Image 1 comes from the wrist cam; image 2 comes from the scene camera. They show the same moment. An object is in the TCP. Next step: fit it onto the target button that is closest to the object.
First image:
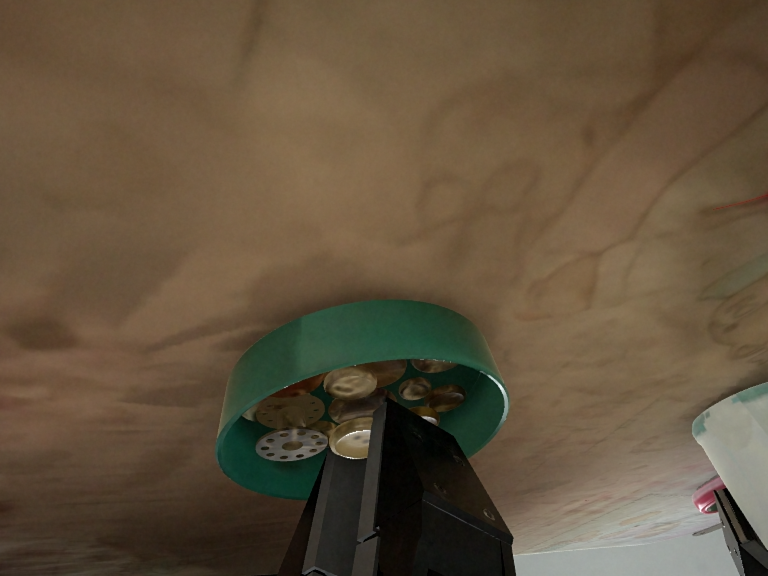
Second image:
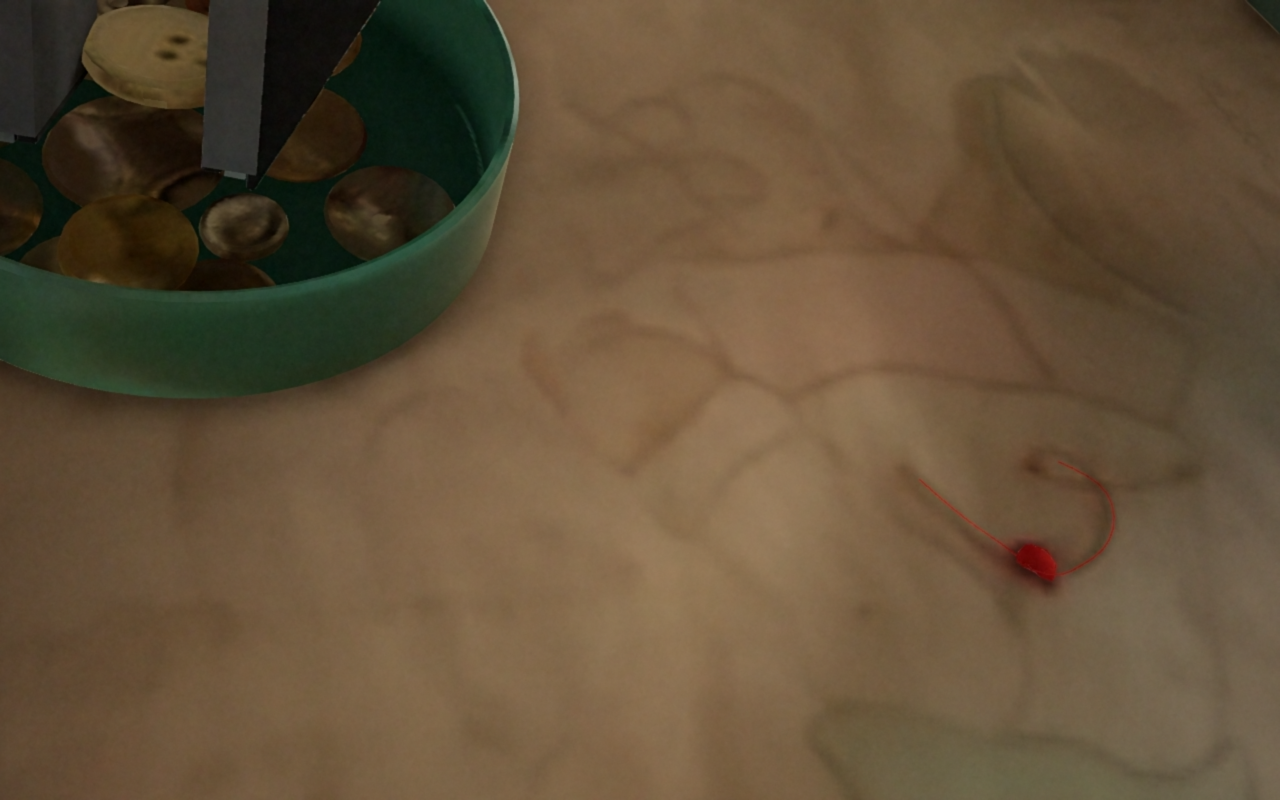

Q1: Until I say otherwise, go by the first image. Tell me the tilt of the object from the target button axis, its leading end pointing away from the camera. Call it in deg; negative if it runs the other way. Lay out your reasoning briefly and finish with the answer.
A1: Leading end at (362, 432)
10 mm back along its center line: (364, 464)
If it were straight, that would be at (367, 464)
The difference has a component of 1.0 px nearer to the camera
At about 1.38 px/mm, that's 1.0 / 1.38 = 0.7 mm
Its rear end leans asin(0.7 / 10) = 4° that way, so its leading end points further from the camera
=> +4

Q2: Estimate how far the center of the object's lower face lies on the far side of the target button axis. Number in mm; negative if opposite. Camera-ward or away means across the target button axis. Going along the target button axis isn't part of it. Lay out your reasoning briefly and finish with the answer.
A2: The first image: leading end at (362, 432), target button at (363, 410)
The second image: leading end at (166, 70), target button at (135, 148)
Let g be the gap along the axis, d the offset away from the first image's camera, and s the offset to the right in the first image
s ≈ -1.4 mm
In the first image it looks 6.1 mm out along the axis: 0.88 g + 0.47 d = 6.1
In the second image it looks 4.6 mm across the axis (right is positive): -0.91 d + 0.42 s = 4.6
Solving: g = 10.0 mm, d = -5.7 mm
=> -5.7

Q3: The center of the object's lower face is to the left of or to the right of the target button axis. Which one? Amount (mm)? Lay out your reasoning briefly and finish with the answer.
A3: Leading end at (362, 432), target button at (363, 410)
Gap along the axis ≈ 9.9 mm
Pushed straight on, it lands at (357, 402)
Its miss has a component of 4.4 px to the left
Scale that way ≈ 3.12 px/mm
Offset = 4.4 / 3.12 = 1.4 mm
=> 1.4 mm left

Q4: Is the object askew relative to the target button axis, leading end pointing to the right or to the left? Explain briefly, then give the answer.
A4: Leading end at (362, 432)
10 mm back along its center line: (364, 464)
If it were straight, that would be at (367, 464)
The difference has a component of 2.7 px to the left
At about 3.52 px/mm, that's 2.7 / 3.52 = 0.8 mm
Its rear end leans asin(0.8 / 10) = 5° that way, so its leading end points to the right
=> Right
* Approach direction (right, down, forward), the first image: [-0.17, -0.72, 0.68]
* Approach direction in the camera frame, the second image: [-0.23, 0.59, 0.77]
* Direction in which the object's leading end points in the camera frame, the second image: [-0.23, 0.67, 0.71]
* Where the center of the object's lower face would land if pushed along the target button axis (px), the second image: (170, 128)
